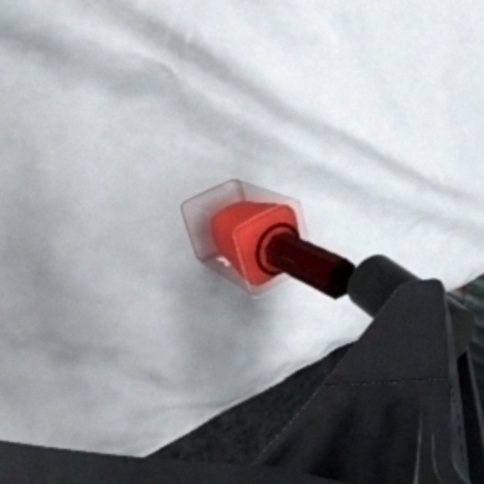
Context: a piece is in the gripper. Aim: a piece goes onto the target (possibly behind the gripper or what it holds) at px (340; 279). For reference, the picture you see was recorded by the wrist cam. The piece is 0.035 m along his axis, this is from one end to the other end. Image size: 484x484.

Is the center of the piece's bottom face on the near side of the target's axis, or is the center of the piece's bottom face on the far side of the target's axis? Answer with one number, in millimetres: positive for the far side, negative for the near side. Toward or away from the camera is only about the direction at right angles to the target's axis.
5.2

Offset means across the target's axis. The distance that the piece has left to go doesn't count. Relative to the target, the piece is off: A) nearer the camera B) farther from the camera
B

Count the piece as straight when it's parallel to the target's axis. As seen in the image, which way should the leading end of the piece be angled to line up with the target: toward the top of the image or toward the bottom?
bottom

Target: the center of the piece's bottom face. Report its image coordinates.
[370, 280]

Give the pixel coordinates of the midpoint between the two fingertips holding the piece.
[429, 303]

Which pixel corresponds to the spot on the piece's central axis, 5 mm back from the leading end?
[381, 287]

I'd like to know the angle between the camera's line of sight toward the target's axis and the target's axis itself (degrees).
46°

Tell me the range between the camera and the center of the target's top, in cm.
15.8 cm

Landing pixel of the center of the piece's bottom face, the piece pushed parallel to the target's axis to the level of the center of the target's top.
[356, 273]

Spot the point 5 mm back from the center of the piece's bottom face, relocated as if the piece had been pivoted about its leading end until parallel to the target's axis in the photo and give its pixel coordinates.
[382, 286]
